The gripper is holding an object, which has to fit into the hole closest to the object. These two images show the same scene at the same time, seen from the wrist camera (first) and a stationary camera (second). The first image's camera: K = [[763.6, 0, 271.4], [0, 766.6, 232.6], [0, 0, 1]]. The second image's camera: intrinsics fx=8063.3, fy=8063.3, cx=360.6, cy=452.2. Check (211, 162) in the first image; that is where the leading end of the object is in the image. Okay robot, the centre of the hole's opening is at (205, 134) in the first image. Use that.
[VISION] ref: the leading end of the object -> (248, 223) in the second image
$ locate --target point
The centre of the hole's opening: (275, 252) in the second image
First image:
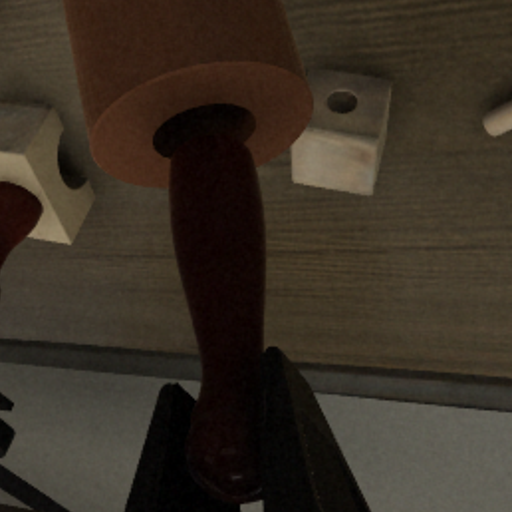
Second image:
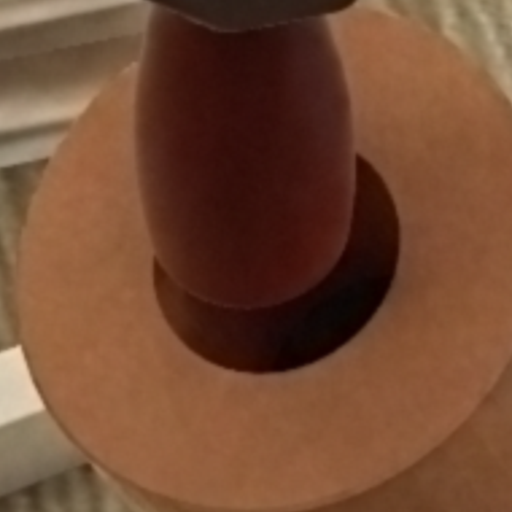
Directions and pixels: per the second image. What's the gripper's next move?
Tilt the object's back end 16 degrees left and 6 degrees down in the image, pivoting on its leading end. Then guide it straight in.
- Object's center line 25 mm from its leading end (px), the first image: (220, 257)
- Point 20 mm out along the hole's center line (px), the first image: (226, 217)
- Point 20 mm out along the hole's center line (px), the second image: (205, 164)
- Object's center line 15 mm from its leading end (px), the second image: (244, 136)
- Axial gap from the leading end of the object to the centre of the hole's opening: 7 mm
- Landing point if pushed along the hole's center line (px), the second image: (272, 252)
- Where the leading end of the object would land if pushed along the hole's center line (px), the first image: (204, 134)
